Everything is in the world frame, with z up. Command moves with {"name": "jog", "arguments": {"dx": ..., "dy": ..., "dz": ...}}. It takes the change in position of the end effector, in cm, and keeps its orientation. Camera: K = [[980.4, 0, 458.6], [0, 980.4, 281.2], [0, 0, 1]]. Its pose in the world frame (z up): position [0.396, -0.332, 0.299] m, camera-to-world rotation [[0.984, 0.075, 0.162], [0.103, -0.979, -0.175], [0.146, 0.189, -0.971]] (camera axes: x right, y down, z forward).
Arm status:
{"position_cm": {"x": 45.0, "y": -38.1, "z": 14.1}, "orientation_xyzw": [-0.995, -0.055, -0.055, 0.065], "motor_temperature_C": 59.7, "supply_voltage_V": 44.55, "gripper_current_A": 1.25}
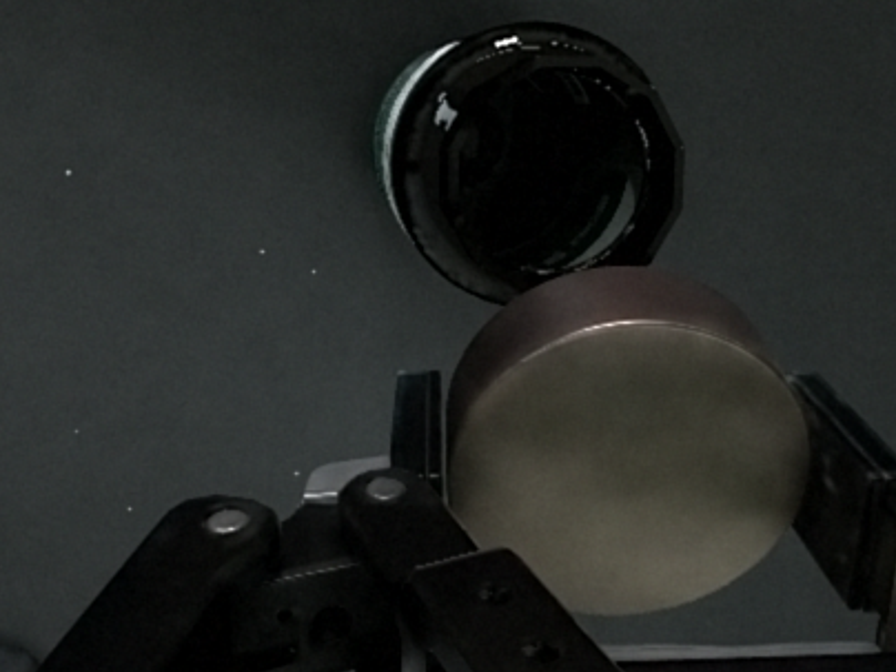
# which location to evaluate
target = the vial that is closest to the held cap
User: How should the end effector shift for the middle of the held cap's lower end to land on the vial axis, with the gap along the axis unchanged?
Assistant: {"name": "jog", "arguments": {"dx": -0.2, "dy": 3.5, "dz": 0.0}}
